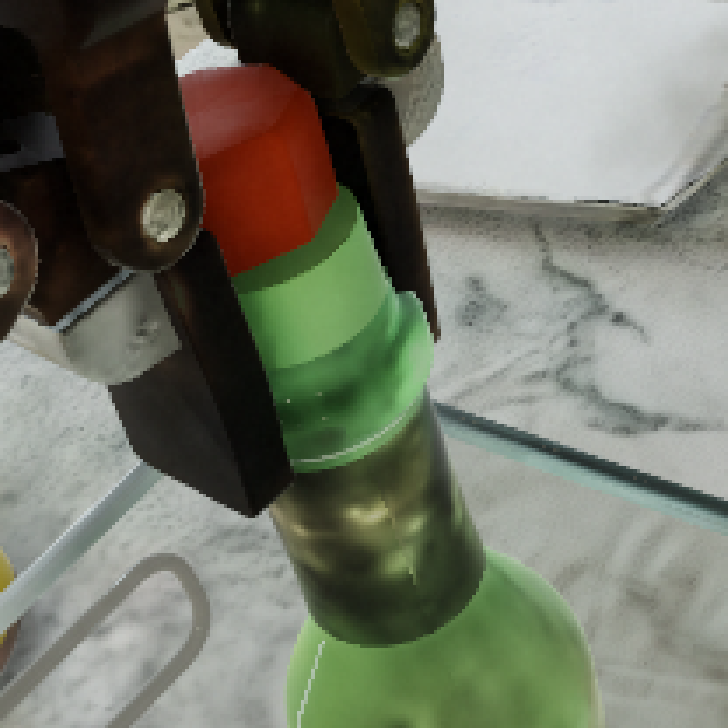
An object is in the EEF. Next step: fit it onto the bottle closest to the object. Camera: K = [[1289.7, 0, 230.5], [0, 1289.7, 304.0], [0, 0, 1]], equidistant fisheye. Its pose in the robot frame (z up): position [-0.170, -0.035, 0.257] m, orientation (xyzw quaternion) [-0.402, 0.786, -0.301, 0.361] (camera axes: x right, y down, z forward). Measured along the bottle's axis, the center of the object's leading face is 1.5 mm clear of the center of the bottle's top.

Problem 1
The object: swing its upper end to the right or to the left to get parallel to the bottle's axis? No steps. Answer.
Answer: Left
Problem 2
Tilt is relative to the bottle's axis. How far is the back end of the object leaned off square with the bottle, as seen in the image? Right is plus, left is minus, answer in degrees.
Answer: 4°
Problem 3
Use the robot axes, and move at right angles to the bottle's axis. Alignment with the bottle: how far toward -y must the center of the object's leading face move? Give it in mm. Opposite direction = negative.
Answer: 1.8
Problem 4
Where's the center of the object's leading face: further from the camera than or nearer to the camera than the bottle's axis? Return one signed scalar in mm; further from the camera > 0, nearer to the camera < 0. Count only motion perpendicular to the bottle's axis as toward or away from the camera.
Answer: 3.4
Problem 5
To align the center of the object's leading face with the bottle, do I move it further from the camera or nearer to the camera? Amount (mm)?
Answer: 3.4 mm nearer
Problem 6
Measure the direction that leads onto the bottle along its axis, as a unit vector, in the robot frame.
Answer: [0.00, 0.00, -1.00]
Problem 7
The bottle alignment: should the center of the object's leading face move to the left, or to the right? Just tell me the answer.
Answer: Right
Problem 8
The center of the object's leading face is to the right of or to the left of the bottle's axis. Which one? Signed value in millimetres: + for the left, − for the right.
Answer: 2.7
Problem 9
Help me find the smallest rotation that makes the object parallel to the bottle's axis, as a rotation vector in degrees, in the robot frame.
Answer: [-4, 1, 0]
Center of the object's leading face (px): (229, 215)
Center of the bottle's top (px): (262, 231)
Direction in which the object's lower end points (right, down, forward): [0.26, 0.78, 0.57]
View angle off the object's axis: 59 degrees
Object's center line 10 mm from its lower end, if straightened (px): (199, 141)
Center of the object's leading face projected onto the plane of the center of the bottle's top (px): (234, 225)
